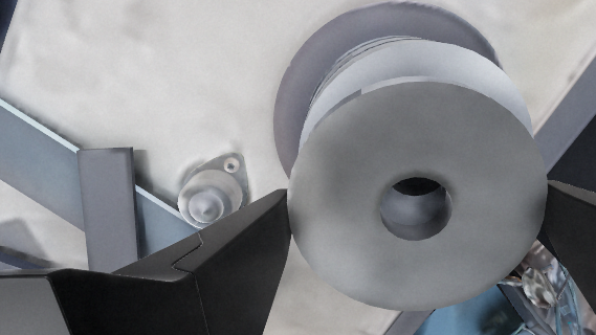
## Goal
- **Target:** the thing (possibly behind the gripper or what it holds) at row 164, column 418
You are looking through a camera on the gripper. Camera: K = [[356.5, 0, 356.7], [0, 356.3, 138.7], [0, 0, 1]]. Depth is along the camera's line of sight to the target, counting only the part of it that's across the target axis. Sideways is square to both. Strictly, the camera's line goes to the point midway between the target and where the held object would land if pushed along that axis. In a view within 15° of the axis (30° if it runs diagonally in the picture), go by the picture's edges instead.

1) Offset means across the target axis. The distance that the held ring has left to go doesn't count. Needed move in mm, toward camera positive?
6.5 mm
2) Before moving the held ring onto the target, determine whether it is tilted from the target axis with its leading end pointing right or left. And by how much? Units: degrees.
Right, 5.0 degrees
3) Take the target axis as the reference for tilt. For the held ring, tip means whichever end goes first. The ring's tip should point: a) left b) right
a
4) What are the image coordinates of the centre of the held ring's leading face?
[412, 196]
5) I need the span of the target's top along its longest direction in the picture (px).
242 px
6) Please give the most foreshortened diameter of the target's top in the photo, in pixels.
217 px
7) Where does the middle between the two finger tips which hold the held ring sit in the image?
[407, 201]
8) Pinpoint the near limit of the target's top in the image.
[360, 57]
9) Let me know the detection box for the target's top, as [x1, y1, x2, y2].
[298, 41, 532, 264]
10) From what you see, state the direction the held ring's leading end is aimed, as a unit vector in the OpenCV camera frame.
[0.01, -0.33, 0.94]
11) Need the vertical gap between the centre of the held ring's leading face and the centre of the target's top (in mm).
4.1 mm
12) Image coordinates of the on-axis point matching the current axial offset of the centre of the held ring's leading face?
[421, 169]
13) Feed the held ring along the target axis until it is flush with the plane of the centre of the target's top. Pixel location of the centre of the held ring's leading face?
[409, 190]
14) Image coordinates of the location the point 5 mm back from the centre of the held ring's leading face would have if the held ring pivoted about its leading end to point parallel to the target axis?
[415, 204]
